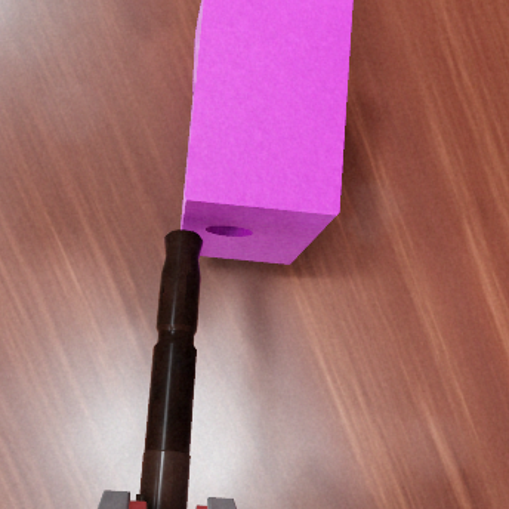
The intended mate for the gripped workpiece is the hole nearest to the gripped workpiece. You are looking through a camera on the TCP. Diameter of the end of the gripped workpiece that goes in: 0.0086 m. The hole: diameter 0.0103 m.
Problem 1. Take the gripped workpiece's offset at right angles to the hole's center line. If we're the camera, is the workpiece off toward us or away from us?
toward us

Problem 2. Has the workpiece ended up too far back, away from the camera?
No

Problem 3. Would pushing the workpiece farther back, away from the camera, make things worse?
No

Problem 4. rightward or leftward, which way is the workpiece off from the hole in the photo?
leftward

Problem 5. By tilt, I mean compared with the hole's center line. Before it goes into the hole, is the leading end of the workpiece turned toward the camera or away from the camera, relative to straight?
away
